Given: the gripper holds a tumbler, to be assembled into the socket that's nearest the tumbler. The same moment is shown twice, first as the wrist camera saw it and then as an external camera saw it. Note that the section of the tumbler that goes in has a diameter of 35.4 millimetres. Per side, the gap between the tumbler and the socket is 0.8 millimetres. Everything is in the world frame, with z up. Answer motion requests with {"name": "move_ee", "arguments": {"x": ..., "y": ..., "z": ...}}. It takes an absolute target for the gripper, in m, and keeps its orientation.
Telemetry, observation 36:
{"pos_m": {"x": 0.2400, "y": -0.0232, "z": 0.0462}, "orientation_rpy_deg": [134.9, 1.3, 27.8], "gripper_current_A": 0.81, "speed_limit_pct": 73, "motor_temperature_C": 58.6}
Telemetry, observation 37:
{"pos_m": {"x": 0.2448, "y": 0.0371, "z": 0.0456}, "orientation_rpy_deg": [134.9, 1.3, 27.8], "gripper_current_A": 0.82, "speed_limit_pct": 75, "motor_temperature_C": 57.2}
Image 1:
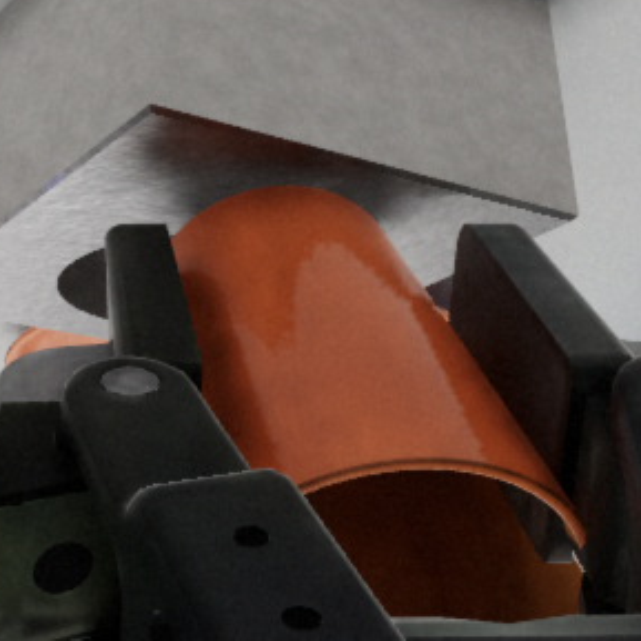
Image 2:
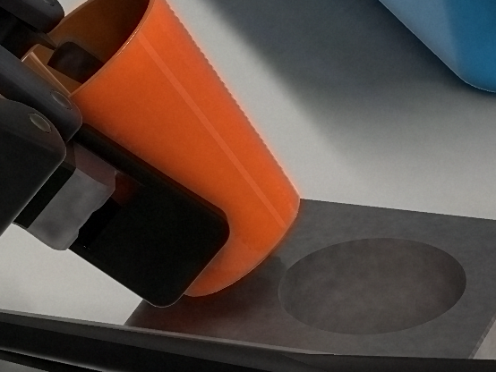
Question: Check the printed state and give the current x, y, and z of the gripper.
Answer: {"x": 0.2448, "y": 0.0371, "z": 0.0456}

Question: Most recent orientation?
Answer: [134.9, 1.3, 27.8]

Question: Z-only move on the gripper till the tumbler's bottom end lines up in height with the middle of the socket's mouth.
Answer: {"name": "move_ee", "arguments": {"x": 0.2448, "y": 0.0371, "z": 0.0364}}

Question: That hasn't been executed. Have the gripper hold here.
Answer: {"name": "move_ee", "arguments": {"x": 0.2448, "y": 0.0371, "z": 0.0456}}
